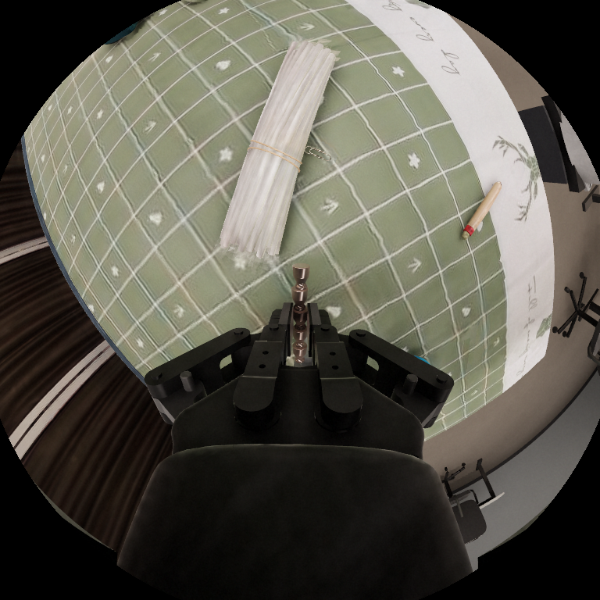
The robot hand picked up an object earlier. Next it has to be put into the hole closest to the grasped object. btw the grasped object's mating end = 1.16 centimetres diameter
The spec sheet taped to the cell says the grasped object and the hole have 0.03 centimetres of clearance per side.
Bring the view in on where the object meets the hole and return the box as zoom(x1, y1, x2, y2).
zoom(270, 290, 370, 390)
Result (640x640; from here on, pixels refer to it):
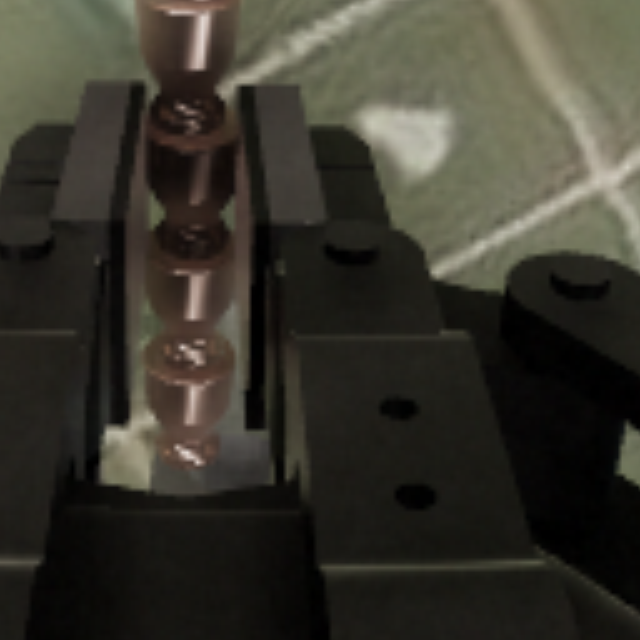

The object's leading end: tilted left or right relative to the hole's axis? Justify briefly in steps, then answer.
Leading end at (188, 451)
50 mm back along its center line: (191, 103)
If it were straight, that would be at (154, 96)
The difference has a component of 36.0 px right
At about 9.08 px/mm, that's 36.0 / 9.08 = 4.0 mm
Its tail end leans asin(4.0 / 50) = 5° that way, so its leading end points left
Answer: left

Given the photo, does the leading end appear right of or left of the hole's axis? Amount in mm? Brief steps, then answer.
Leading end at (188, 451), hole at (234, 461)
Gap along the axis ≈ 3.7 mm
Pushed straight in, it lands at (190, 473)
Its miss has a component of 45.2 px left
Scale that way ≈ 7.72 px/mm
Offset = 45.2 / 7.72 = 5.9 mm
Answer: left, 5.9 mm

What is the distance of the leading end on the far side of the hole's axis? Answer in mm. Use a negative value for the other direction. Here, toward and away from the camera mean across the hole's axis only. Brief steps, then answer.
Leading end at (188, 451), hole at (234, 461)
Gap along the axis ≈ 3.7 mm
Pushed straight in, it lands at (190, 473)
Its miss has a component of 8.0 px towards the camera
Scale that way ≈ 4.82 px/mm
Offset = 8.0 / 4.82 = 1.7 mm
Answer: -1.7

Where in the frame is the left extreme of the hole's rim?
(187, 465)

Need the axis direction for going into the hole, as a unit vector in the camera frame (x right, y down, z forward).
[0.07, 0.92, 0.39]

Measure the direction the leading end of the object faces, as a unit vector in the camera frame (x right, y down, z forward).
[-0.01, 0.90, 0.43]
